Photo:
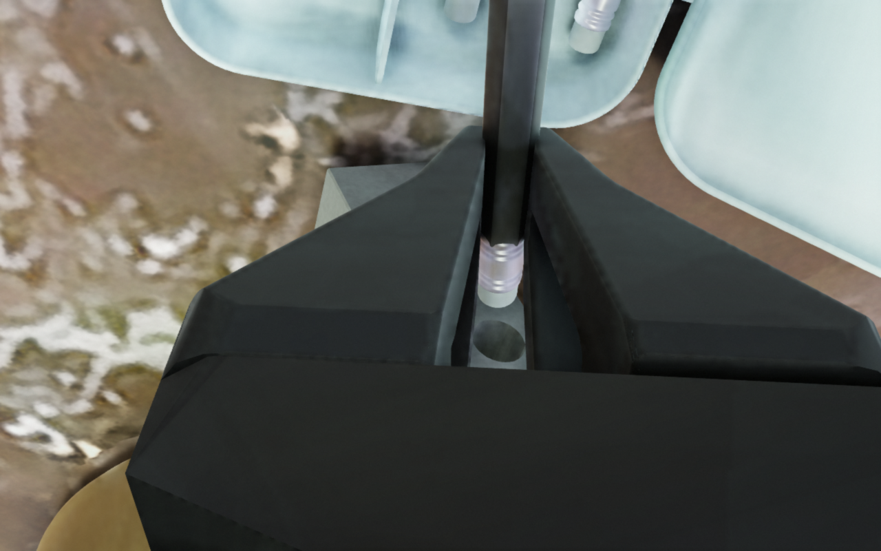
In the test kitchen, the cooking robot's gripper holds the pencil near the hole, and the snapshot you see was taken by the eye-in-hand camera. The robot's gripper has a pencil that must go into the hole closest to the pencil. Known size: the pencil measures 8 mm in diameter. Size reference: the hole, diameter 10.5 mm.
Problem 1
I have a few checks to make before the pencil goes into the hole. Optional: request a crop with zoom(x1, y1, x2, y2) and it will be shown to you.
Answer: zoom(410, 150, 690, 430)
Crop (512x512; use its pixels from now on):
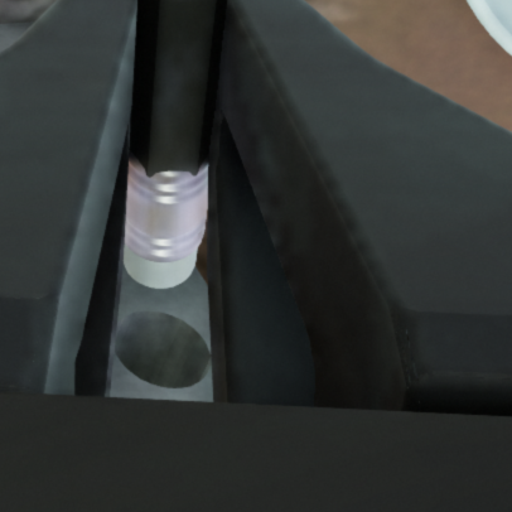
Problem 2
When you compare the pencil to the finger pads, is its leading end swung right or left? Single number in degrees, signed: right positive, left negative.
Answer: 0
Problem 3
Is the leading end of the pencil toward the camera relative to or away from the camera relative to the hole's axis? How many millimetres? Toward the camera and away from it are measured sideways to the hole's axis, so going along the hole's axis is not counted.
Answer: toward, 2.7 mm
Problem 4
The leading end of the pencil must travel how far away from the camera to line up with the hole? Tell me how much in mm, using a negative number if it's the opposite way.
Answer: 2.7
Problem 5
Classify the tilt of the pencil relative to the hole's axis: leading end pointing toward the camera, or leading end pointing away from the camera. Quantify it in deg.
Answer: away, 15°
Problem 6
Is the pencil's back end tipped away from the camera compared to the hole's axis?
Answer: no
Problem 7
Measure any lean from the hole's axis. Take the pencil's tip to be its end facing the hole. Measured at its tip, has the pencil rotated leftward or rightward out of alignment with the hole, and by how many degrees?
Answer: Rightward, 10°
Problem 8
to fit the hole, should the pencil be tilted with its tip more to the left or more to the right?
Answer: left
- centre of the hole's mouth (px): [161, 348]
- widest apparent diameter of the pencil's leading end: 73 px
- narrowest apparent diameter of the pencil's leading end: 59 px
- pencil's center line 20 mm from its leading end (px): [170, 128]
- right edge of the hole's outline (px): [209, 369]
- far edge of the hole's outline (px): [175, 316]
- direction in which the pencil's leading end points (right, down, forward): [0.00, 0.59, 0.81]
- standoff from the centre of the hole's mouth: 12.8 mm
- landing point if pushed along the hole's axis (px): [121, 351]
